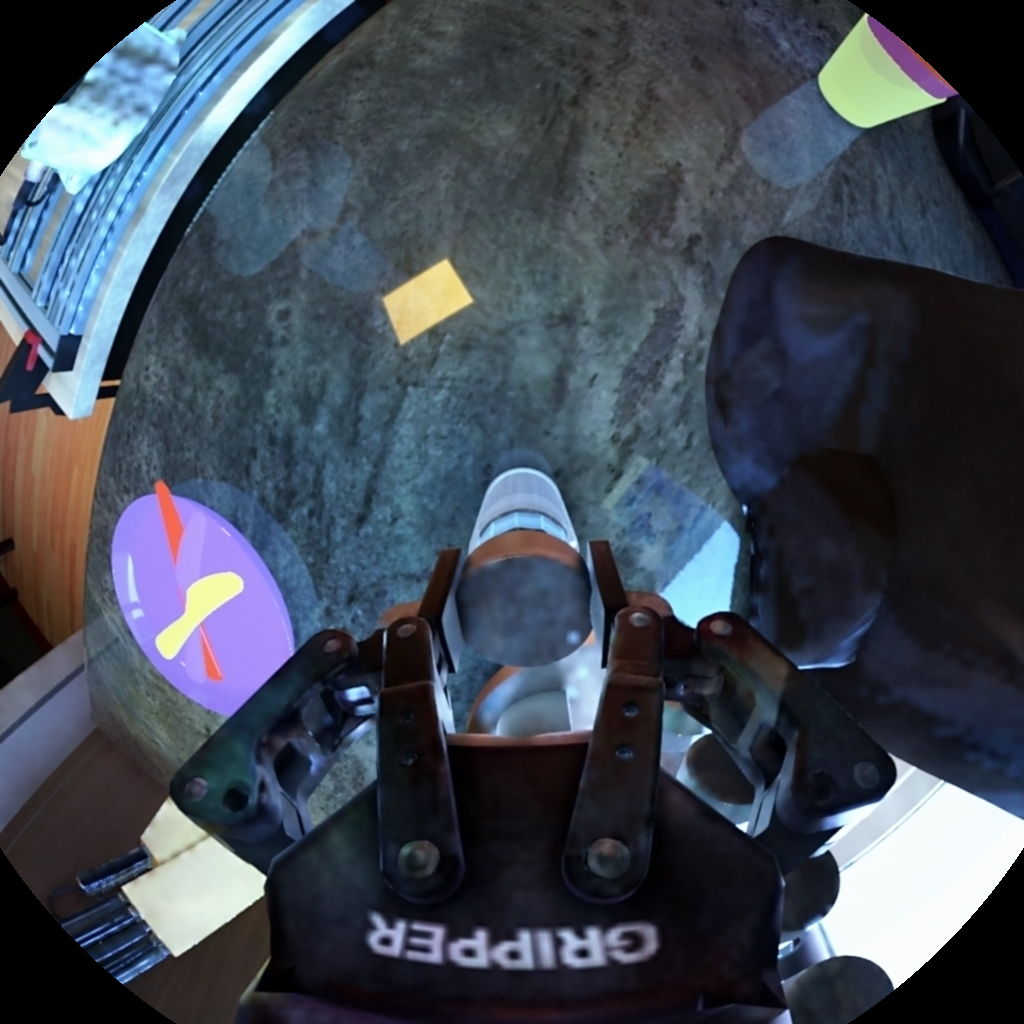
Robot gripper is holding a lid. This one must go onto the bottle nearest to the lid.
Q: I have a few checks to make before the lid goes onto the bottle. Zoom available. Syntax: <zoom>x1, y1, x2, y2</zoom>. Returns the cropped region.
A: <zoom>430, 490, 630, 690</zoom>
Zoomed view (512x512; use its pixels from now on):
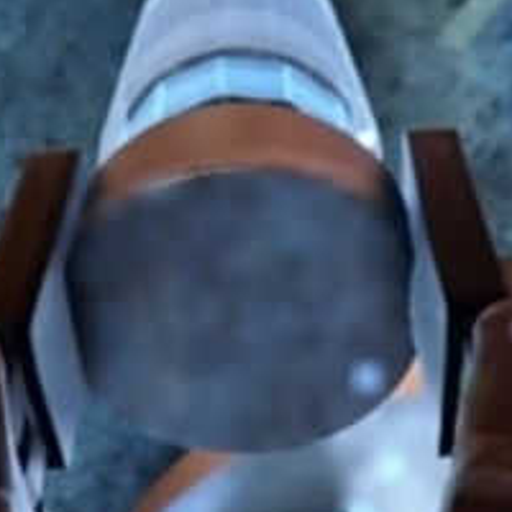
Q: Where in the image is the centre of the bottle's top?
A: [241, 211]
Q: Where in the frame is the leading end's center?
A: [243, 251]
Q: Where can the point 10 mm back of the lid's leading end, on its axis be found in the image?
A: [242, 299]
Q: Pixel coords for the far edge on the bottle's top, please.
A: [243, 327]
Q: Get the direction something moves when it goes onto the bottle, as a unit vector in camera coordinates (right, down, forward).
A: [0.02, -0.28, 0.96]
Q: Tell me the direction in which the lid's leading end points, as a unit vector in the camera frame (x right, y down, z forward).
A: [0.04, -0.41, 0.91]
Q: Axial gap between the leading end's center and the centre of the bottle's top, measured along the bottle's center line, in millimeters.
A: 12 mm
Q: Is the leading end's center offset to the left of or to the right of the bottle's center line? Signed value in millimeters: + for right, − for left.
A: 0
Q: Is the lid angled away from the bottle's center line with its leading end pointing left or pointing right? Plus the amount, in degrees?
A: 1 degree right
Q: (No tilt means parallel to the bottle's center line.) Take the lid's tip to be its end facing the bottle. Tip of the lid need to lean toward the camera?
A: No
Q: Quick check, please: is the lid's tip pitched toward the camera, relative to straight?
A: Yes
